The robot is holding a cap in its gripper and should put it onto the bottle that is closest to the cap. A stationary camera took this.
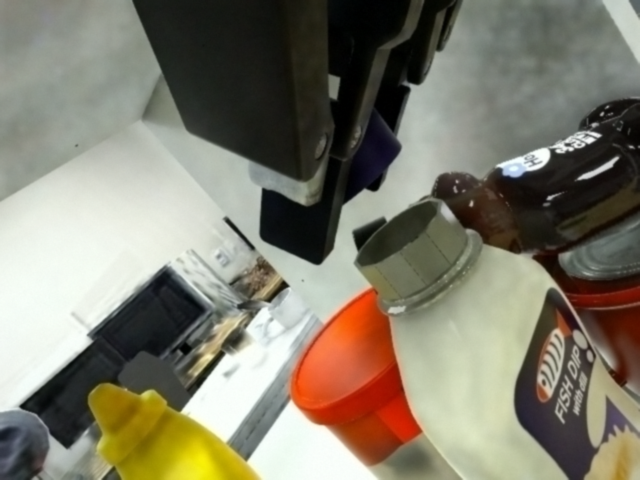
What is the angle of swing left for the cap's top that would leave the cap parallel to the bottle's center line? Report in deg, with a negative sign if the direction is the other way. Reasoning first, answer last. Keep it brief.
Bottom at (350, 186)
10 mm back along its center line: (331, 161)
If it were straight, that would be at (330, 161)
The difference has a component of 0.9 px right
At about 3.23 px/mm, that's 0.9 / 3.23 = 0.3 mm
Its top leans asin(0.3 / 10) = 2° that way, so its bottom points left
So: 2

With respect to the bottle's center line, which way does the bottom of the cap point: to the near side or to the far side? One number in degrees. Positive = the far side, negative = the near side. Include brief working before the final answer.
If it were straight, the cap would be seen about 82° from end-on
It's seen about 81° from end-on
Its top leans 82 - 81 = 1° to the near side, so its bottom points to the far side
So: 1

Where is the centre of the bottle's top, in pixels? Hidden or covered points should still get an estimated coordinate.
(396, 232)

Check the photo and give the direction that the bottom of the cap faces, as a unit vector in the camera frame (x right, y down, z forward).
[0.62, 0.76, 0.21]

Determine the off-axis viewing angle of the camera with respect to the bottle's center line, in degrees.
73

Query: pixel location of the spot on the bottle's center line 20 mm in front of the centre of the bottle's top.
(357, 185)

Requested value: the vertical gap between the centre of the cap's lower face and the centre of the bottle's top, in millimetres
21.2

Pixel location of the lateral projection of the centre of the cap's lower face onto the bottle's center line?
(355, 182)

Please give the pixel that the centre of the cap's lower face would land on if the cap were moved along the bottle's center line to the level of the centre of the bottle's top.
(390, 236)
